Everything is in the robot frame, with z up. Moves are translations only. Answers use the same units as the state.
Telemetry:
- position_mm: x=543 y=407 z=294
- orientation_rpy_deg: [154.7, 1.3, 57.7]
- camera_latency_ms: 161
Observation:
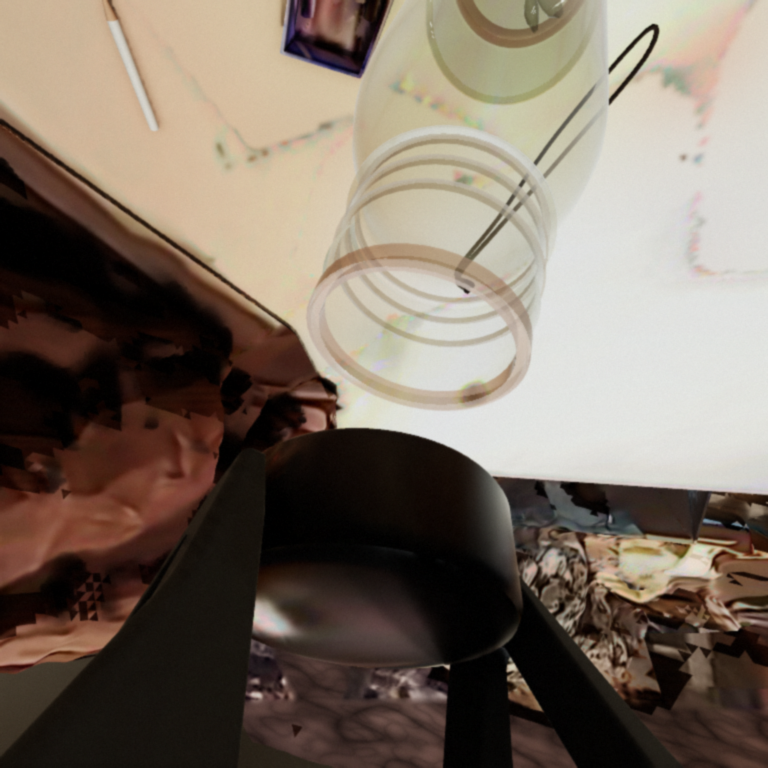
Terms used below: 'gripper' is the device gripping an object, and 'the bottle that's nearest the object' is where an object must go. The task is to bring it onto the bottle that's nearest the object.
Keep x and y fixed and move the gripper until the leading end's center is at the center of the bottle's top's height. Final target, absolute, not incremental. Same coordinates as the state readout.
x=543 y=407 z=264
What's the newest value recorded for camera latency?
161 ms
